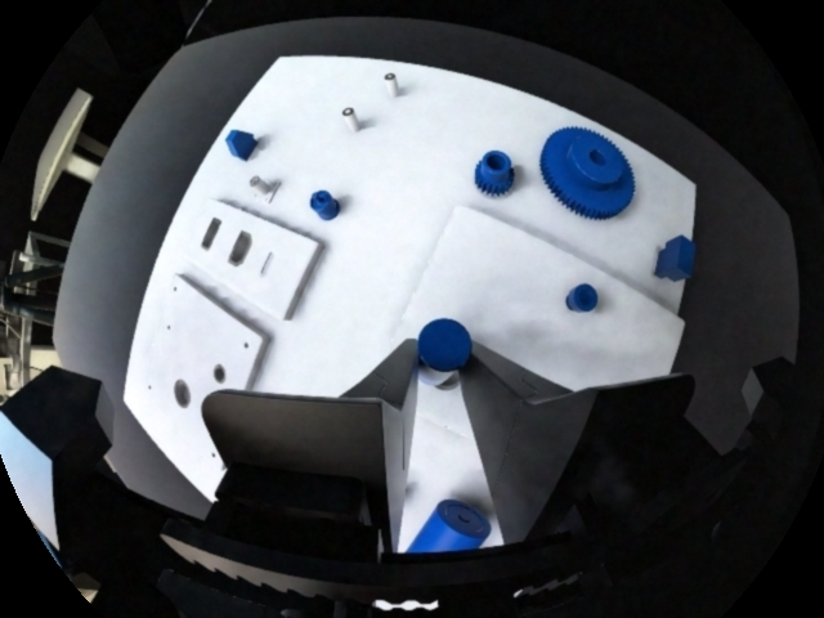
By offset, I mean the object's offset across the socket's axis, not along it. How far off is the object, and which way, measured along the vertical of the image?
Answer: 3.6 mm toward the top
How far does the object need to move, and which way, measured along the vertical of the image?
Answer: 3.6 mm toward the bottom
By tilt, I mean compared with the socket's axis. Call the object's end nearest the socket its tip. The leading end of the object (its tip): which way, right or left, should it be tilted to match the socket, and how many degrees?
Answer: Right, 9°
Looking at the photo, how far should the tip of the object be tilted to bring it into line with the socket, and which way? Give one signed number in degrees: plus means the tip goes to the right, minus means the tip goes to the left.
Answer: 9°
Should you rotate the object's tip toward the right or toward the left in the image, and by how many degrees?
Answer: Toward the right, 9°
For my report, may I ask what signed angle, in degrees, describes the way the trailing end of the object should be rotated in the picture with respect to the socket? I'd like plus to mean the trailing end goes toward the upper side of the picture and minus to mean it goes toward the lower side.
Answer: -14°
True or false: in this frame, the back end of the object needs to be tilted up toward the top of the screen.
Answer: False
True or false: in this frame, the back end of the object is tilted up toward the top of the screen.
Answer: True
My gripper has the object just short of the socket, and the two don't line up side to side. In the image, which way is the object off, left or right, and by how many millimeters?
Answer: Left, 5.7 mm
